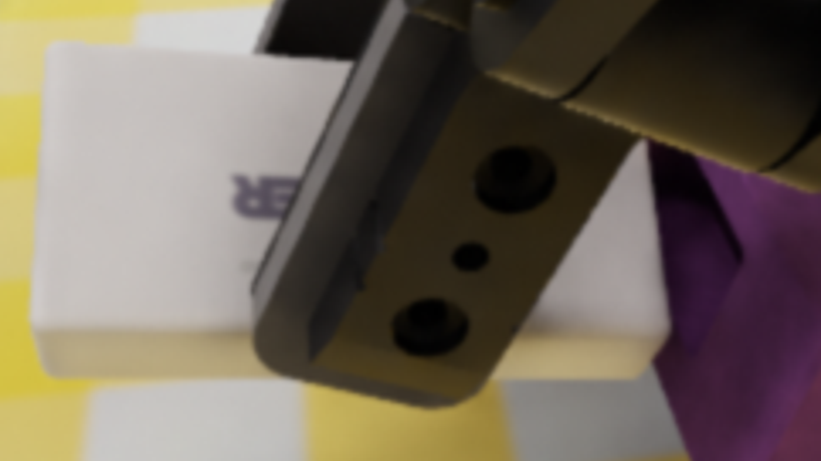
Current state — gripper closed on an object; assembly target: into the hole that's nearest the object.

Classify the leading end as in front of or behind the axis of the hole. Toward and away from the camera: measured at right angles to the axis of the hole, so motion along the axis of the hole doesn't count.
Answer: behind

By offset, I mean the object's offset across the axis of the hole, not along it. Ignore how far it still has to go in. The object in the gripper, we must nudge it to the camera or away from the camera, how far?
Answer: To the camera, 1.5 mm.

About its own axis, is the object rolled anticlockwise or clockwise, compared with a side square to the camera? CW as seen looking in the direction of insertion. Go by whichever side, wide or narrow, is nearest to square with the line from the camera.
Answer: anticlockwise

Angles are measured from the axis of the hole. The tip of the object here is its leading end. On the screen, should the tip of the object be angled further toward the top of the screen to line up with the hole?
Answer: No

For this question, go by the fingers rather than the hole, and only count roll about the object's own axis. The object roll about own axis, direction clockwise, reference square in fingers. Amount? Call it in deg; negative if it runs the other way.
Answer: 25

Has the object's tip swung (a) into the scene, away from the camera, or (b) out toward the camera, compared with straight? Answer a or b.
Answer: b

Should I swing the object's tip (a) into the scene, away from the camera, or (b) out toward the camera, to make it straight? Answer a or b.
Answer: a

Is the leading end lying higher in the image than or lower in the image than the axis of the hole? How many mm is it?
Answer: lower, 1.8 mm

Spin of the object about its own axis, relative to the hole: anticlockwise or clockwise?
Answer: clockwise
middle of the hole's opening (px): x=675, y=218
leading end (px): x=641, y=230
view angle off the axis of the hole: 65°
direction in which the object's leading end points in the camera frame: [0.95, 0.00, 0.32]
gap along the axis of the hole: 3.0 mm
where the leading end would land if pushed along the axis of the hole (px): x=666, y=234
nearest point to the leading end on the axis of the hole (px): x=650, y=214
